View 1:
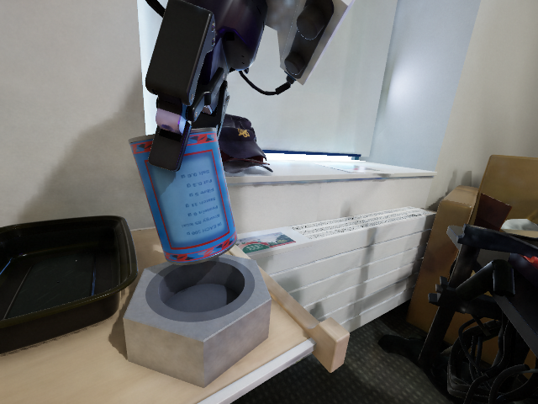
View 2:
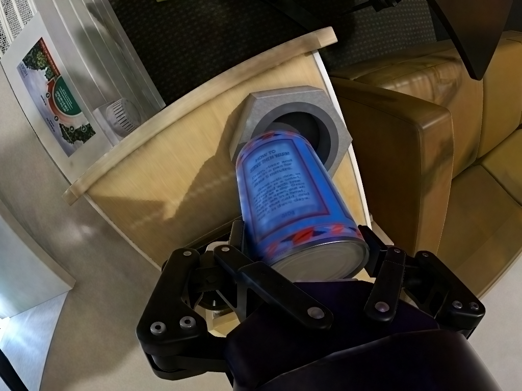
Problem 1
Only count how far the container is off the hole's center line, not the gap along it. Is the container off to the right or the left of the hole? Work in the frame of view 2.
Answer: It's off to the left.

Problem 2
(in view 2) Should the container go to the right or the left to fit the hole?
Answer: It should go to the right.

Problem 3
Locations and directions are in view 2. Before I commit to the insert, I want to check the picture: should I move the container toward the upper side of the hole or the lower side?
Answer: Move it toward the upper side in the picture.

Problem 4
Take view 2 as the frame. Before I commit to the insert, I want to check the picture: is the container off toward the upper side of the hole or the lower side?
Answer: It's off toward the lower side in the picture.

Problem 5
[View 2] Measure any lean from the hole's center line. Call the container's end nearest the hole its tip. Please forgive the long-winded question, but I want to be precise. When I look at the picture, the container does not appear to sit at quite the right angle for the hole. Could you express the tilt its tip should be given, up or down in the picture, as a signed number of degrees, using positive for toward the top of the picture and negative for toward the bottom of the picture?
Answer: -13°

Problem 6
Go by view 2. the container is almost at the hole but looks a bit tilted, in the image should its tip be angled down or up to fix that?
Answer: its tip should be angled down.
